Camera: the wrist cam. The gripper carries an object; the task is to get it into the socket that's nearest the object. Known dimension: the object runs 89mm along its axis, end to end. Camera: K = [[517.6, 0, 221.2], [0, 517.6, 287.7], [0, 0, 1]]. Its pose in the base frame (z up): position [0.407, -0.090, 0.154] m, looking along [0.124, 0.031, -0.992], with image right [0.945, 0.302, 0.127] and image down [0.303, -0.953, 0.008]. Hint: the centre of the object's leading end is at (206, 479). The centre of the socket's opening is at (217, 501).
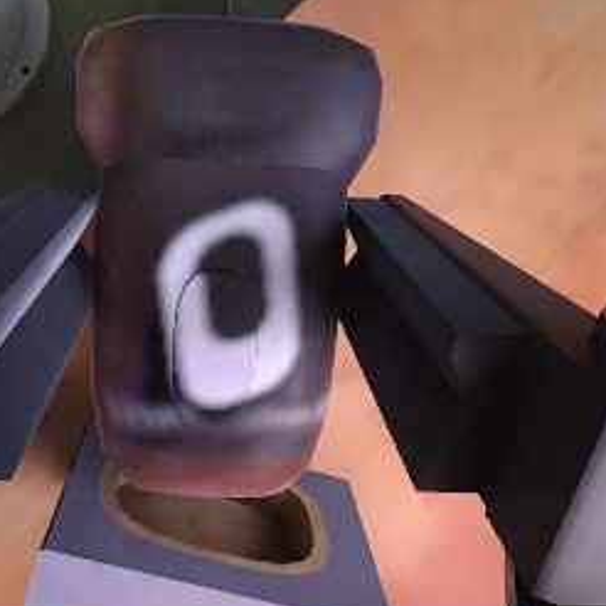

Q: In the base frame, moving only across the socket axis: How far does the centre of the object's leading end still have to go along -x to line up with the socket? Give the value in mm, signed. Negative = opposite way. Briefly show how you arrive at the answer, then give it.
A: Move right ≈ 4.2 mm, along [0.96, -0.11, 0.26]
Move to the far side ≈ 1.2 mm, along [0.28, 0.38, -0.88]
x: 4.2 × 0.96 + 1.2 × 0.28 = 4.4 mm
Final answer: -4.4
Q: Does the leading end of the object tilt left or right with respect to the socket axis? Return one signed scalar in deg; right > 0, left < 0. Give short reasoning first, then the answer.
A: Leading end at (206, 479)
50 mm back along its center line: (220, 247)
If it were straight, that would be at (294, 273)
The difference has a component of 81.3 px left
At about 5.3 px/mm, that's 81.3 / 5.3 = 15.3 mm
Its back end leans asin(15.3 / 50) = 18° that way, so its leading end points right
Final answer: 18
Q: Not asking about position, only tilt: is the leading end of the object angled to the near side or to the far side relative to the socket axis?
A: Near side
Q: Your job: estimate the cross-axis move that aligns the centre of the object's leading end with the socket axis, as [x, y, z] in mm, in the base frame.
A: [4.3, 0.0, 0.1]
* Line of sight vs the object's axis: 58 deg
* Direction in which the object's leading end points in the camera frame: [-0.06, 0.98, 0.19]
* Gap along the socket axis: 5.1 mm
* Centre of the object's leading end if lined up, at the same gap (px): (225, 484)
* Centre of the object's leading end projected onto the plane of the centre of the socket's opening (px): (198, 496)
